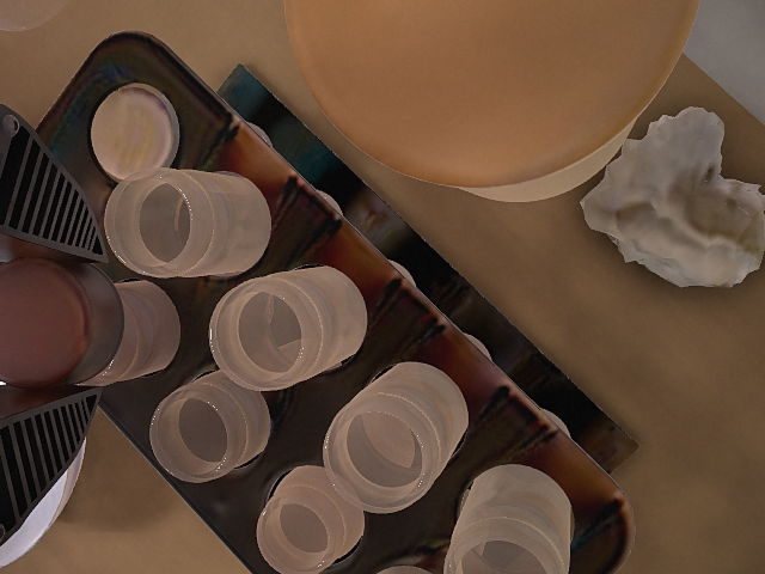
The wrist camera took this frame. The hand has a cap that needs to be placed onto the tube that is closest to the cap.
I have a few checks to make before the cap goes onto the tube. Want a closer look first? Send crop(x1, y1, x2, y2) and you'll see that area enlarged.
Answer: crop(0, 200, 300, 500)
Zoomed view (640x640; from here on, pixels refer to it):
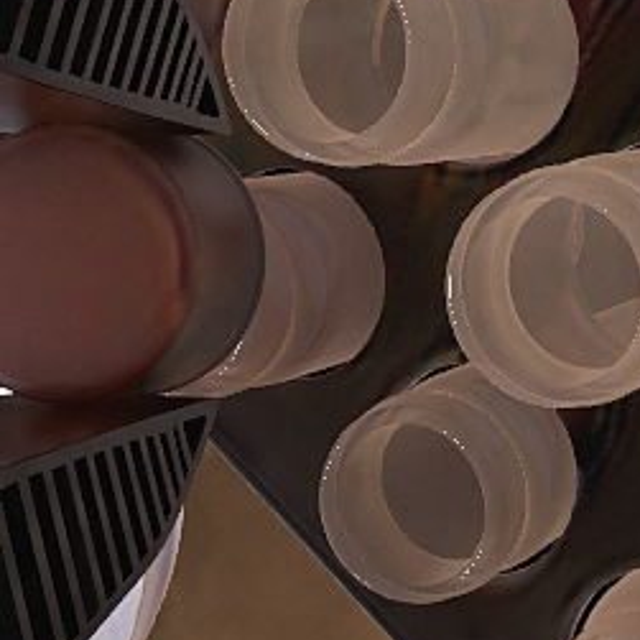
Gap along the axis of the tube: 20.2 mm
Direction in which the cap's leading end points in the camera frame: [0.12, 0.02, 0.99]
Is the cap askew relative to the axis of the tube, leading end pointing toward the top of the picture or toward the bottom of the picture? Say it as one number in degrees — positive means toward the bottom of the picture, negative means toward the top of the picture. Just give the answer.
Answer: 3.6
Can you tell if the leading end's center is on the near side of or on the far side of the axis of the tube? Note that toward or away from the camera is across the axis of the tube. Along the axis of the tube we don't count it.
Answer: Near side
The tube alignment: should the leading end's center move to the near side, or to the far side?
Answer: Far side
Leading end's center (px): [138, 259]
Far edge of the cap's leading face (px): [12, 282]
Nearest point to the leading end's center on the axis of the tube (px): [53, 326]
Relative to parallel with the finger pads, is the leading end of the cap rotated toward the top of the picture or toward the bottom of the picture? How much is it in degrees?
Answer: 1.0° up
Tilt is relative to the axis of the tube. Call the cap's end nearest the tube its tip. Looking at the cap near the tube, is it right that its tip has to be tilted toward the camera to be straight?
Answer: Yes
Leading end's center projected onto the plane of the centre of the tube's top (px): [245, 240]
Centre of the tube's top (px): [166, 301]
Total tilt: 9.0°
